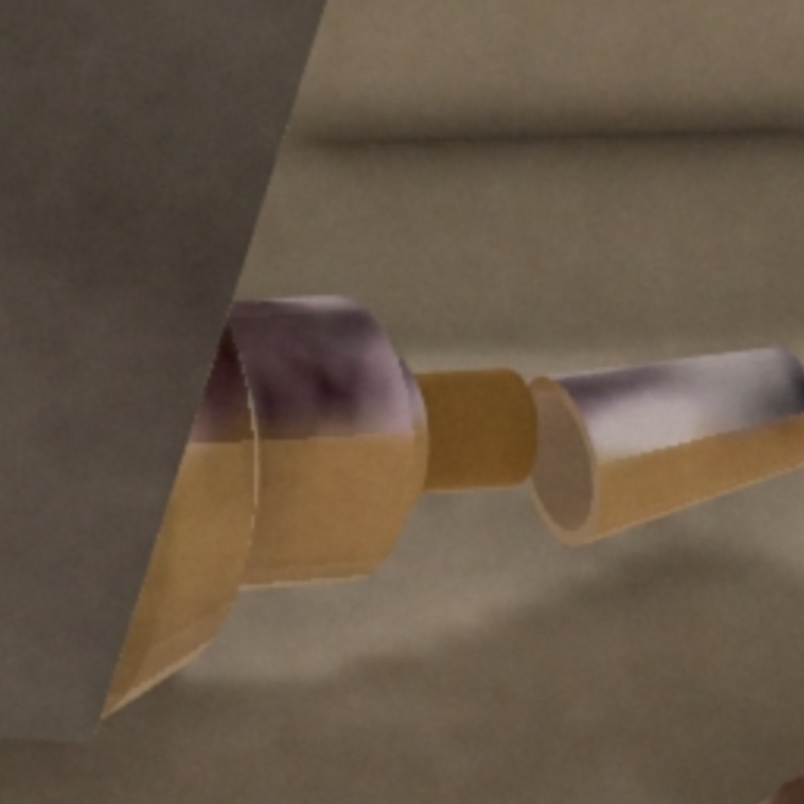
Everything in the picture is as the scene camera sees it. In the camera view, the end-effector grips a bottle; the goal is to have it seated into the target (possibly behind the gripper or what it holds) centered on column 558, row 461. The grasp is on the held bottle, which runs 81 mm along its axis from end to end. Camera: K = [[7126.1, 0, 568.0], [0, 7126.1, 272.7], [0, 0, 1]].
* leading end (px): [508, 427]
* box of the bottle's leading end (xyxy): [478, 368, 538, 487]
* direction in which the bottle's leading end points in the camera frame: [0.86, -0.05, 0.51]
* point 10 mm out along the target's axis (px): [414, 495]
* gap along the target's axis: 0.8 mm
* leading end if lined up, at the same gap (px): [547, 464]
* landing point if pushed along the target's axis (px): [519, 425]
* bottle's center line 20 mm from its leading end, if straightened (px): [217, 495]
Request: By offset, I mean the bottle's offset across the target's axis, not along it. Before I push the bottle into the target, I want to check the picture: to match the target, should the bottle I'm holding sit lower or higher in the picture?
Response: lower
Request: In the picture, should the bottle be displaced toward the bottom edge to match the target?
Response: Yes
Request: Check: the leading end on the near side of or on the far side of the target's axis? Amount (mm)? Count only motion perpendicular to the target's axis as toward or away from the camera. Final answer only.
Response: far side, 4.3 mm
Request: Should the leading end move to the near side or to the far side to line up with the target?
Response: near side
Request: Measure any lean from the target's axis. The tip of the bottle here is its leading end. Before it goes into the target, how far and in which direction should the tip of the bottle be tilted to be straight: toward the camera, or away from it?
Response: 6° toward the camera
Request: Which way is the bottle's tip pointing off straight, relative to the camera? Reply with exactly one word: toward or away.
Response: away
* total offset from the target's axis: 5.1 mm
